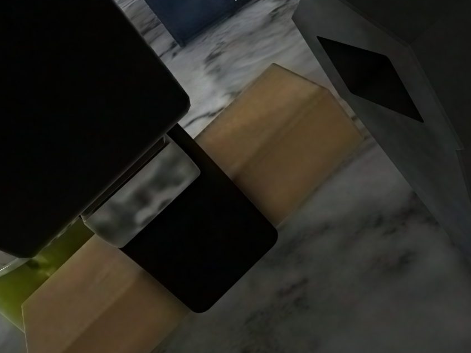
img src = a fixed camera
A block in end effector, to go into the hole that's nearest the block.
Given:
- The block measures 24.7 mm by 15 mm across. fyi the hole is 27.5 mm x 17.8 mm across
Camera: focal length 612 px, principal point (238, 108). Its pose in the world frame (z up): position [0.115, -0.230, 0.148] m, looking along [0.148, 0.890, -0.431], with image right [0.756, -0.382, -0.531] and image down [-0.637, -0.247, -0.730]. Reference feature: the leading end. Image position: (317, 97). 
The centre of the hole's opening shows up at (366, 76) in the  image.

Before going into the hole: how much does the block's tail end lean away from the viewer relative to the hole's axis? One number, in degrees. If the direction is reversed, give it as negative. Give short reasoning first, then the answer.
Leading end at (317, 97)
50 mm back along its center line: (145, 265)
If it were straight, that would be at (133, 255)
The difference has a component of 1.9 px away from the viewer
At about 0.66 px/mm, that's 1.9 / 0.66 = 2.9 mm
Its tail end leans asin(2.9 / 50) = 3° that way, so its leading end points toward the viewer
Answer: 3
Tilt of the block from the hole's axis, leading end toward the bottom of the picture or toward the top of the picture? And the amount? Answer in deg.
3 degrees up
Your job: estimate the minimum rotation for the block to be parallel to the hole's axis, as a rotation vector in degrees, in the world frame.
[0, 5, 1]
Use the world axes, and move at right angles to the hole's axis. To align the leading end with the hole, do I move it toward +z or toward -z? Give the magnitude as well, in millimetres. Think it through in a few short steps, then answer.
Move toward the bottom of the picture ≈ 3.6 mm, along [0.00, -0.51, -0.86]
Move away from the viewer ≈ -0.1 mm, along [0.00, 0.86, -0.51]
z: 3.6 × -0.86 + -0.1 × -0.51 = -3.0 mm
Answer: 3.0 mm -z
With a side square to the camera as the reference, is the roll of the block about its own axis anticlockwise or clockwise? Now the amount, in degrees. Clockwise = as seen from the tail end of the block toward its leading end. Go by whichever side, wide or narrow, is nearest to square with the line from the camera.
32 degrees clockwise
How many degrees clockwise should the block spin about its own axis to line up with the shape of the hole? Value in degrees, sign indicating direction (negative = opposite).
-1
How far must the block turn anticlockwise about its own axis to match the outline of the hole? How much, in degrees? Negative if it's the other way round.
1
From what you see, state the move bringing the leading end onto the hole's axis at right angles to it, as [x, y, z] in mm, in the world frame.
[0.0, -1.9, -3.0]
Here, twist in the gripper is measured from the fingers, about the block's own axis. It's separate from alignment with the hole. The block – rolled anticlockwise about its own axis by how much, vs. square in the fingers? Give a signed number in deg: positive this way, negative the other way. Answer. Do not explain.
1
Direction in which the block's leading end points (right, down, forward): [0.72, -0.69, 0.10]
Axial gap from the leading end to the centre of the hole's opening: 11.2 mm
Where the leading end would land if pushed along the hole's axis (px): (355, 64)
